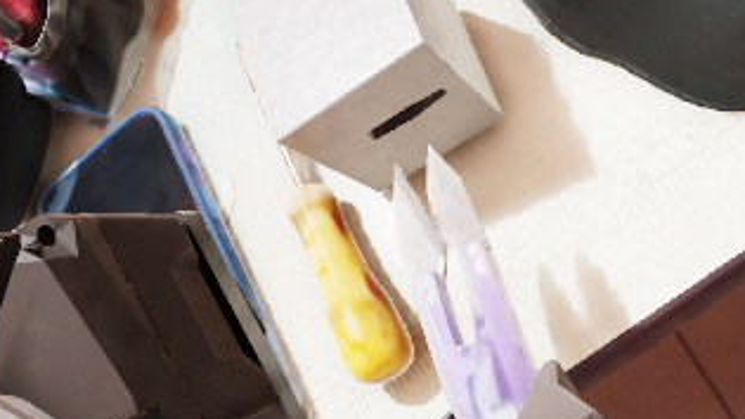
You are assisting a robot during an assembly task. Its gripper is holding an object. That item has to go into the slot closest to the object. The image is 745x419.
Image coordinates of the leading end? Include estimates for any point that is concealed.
(412, 154)
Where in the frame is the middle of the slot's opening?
(407, 114)
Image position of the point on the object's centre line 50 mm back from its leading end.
(463, 301)
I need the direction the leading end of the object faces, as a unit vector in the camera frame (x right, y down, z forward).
[-0.32, -0.90, 0.28]
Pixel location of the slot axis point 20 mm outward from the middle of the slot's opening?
(428, 166)
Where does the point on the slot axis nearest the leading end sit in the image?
(430, 173)
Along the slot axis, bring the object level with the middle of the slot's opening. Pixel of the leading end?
(387, 92)
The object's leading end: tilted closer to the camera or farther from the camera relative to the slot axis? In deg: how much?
Farther, 4°
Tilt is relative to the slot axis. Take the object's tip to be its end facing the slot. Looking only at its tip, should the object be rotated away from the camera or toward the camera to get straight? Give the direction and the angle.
Toward the camera, 4°
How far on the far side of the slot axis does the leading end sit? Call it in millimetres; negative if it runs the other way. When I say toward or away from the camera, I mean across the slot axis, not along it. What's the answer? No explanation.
-16
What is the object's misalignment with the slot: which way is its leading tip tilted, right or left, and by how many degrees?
Right, 2 degrees
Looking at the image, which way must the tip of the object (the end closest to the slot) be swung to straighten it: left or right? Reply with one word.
left
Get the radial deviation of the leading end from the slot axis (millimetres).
16 mm
